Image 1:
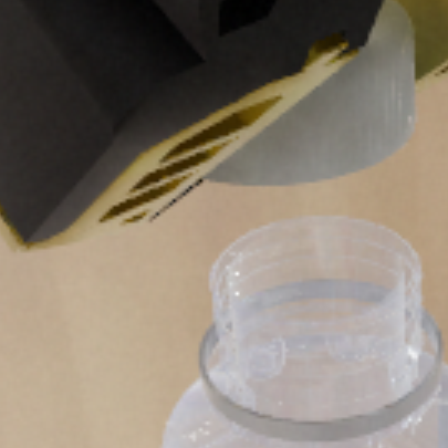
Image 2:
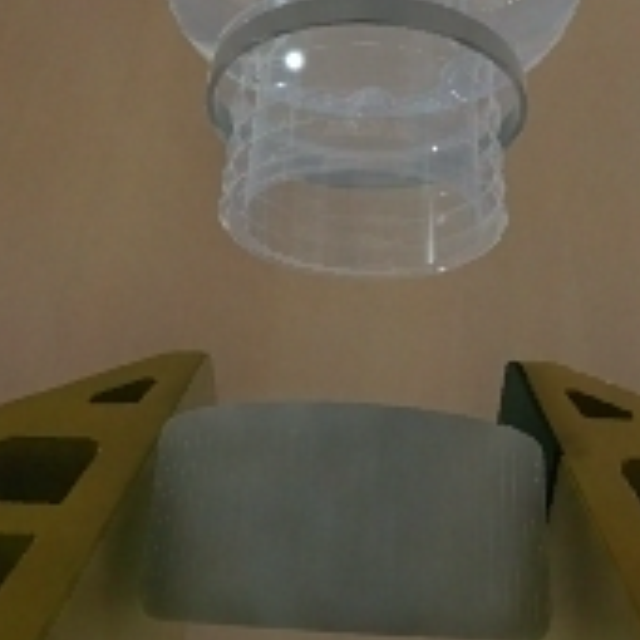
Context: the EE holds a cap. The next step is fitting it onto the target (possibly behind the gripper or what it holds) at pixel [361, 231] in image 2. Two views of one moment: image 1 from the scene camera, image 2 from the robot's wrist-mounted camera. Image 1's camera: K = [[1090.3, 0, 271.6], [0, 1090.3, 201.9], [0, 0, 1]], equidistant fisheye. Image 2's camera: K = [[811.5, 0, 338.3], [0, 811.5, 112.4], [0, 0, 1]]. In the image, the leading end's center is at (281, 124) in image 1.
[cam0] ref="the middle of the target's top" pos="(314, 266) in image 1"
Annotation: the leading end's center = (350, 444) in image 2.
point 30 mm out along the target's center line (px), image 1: (299, 56)
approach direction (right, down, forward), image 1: [0.08, 0.87, 0.48]
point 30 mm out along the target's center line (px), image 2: (350, 576)
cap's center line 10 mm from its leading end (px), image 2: (345, 567)
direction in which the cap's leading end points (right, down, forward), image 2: [0.05, -0.85, 0.53]
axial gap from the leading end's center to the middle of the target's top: 19 mm
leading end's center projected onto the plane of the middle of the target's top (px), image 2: (357, 251)
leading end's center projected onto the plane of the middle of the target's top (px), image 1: (292, 250)
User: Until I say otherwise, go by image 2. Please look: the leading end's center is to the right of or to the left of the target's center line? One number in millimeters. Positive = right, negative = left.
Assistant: 0
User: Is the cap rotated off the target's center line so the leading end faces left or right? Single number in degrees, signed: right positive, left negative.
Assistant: 1
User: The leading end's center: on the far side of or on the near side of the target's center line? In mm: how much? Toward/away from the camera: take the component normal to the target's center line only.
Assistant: far side, 5 mm
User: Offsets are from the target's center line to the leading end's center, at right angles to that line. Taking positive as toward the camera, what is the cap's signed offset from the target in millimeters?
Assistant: -5 mm
